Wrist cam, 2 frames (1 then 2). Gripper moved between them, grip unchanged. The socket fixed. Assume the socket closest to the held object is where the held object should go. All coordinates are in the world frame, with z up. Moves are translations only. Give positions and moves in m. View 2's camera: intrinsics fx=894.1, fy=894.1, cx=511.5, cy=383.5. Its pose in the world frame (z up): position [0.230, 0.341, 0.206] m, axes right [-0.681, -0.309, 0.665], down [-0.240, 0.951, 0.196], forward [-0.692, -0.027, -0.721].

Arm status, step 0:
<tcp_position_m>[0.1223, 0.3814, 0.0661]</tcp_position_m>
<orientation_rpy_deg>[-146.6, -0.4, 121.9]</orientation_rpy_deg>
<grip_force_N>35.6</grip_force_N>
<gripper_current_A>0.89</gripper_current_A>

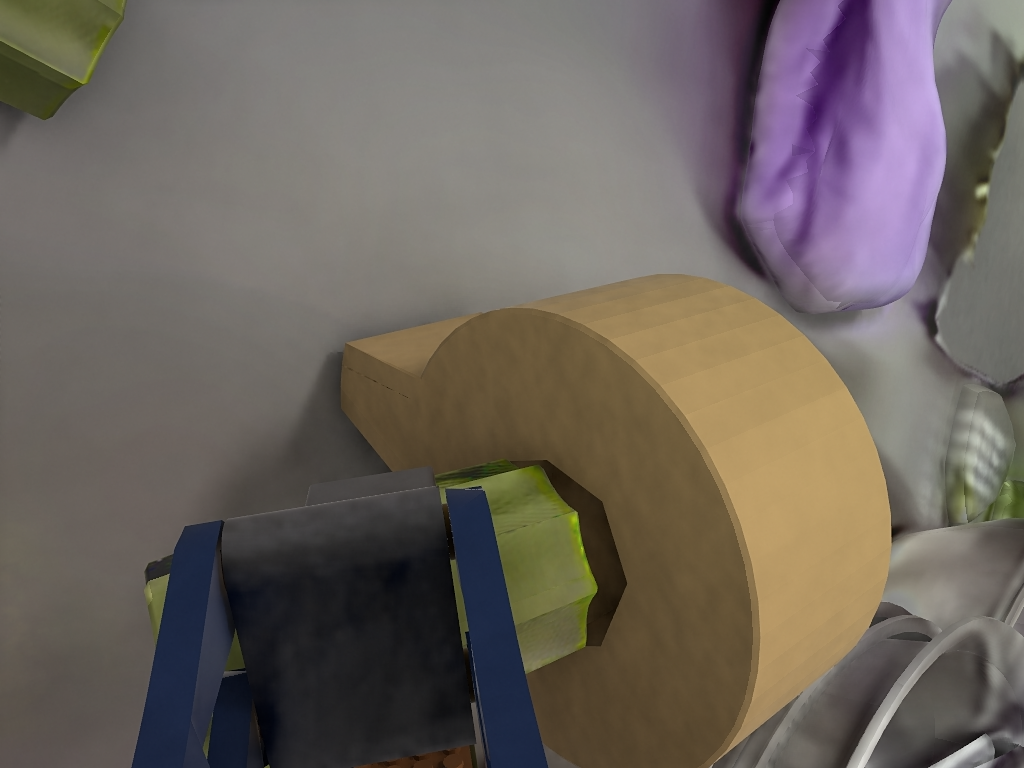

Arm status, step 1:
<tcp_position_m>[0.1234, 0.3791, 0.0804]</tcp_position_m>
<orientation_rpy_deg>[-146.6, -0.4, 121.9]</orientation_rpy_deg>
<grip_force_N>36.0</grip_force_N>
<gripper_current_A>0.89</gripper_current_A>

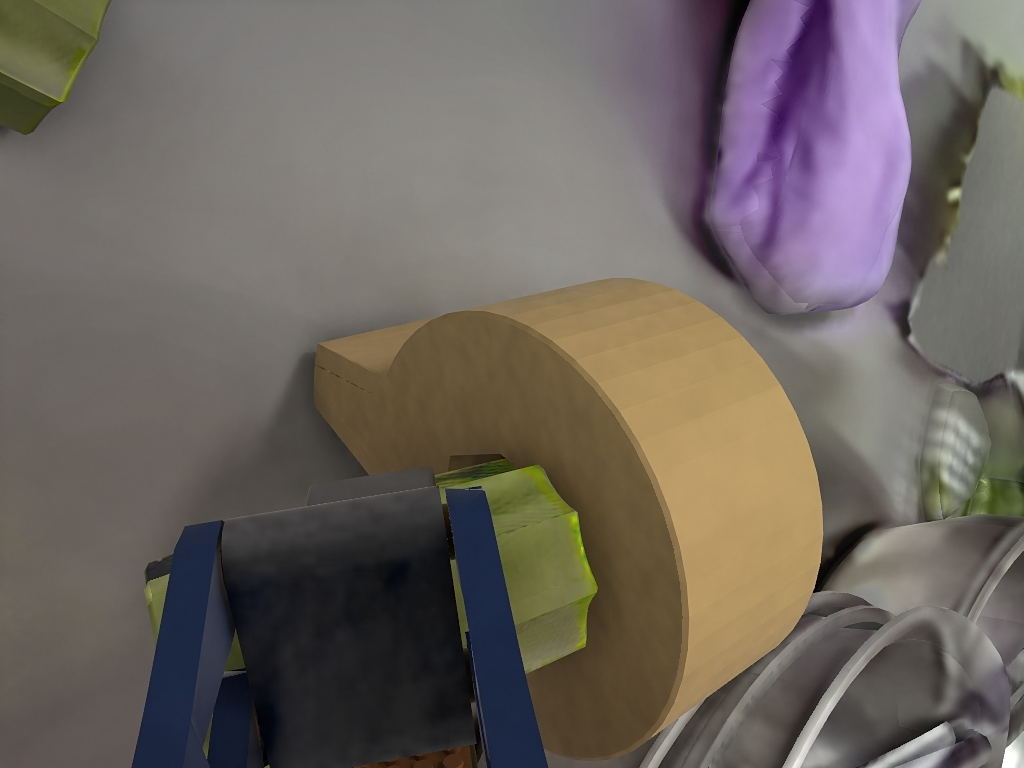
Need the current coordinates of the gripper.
[0.1234, 0.3791, 0.0804]
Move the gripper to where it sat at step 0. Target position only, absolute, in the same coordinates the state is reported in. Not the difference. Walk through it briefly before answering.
Now at [0.1234, 0.3791, 0.0804]
Move by [-0.0011, 0.0023, -0.0143]
x: 0.1234 - 0.0011 = 0.1223
y: 0.3791 + 0.0023 = 0.3814
z: 0.0804 - 0.0143 = 0.0661
So: [0.1223, 0.3814, 0.0661]
